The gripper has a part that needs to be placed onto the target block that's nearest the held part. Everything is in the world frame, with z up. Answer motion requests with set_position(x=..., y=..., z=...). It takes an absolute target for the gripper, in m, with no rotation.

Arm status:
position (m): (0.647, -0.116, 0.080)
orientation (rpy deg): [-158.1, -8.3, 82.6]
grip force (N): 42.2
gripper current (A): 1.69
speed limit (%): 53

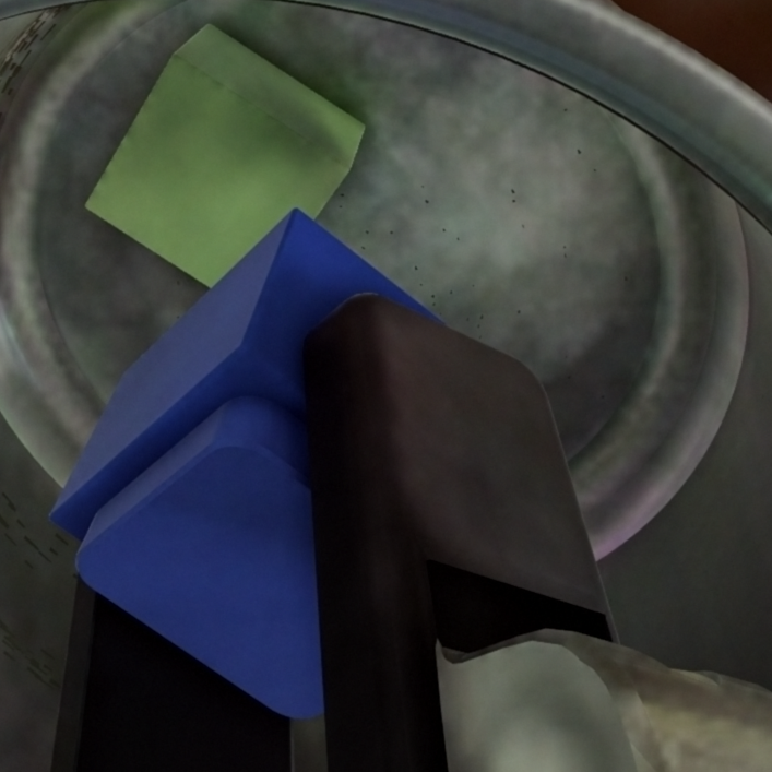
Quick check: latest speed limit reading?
53%

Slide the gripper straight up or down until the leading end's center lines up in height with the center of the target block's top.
set_position(x=0.647, y=-0.116, z=0.032)

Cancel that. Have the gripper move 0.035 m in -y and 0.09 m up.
set_position(x=0.647, y=-0.151, z=0.170)
